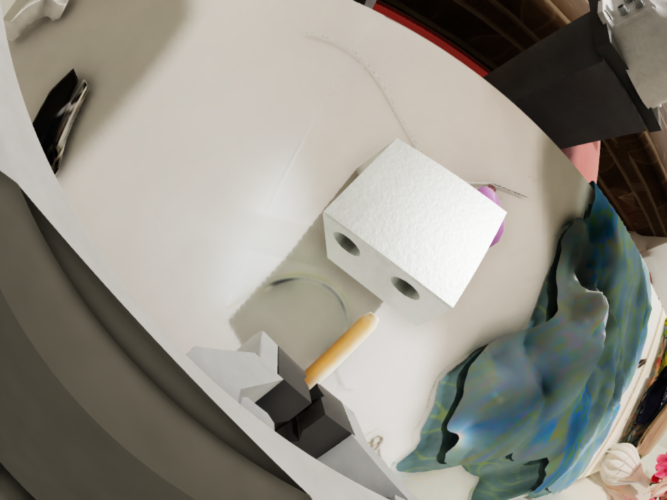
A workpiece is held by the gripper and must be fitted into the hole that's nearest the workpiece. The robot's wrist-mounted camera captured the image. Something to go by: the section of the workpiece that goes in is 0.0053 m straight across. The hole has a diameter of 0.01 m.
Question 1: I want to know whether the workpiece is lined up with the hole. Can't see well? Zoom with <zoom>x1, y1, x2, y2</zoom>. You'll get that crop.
<zoom>270, 170, 480, 380</zoom>
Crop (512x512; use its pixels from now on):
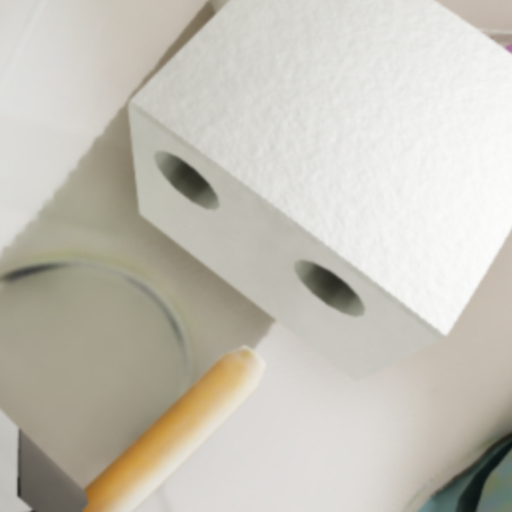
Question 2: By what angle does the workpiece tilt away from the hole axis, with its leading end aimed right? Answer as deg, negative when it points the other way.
5
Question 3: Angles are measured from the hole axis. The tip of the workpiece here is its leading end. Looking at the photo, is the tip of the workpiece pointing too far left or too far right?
It's pointing too far right.
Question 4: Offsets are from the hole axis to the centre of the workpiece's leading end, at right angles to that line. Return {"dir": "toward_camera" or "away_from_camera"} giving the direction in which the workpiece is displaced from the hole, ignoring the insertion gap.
{"dir": "toward_camera"}
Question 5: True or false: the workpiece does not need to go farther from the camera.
False
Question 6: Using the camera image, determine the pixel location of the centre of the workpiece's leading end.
(255, 355)
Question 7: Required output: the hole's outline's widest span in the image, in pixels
87
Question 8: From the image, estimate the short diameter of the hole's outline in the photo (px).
29
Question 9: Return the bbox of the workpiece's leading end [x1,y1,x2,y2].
[239, 341, 270, 370]
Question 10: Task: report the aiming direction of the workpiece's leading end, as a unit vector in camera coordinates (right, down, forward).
[0.71, -0.66, 0.26]
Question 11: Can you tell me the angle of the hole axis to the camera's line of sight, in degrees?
71
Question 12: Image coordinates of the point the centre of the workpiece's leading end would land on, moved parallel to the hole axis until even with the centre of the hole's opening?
(319, 273)
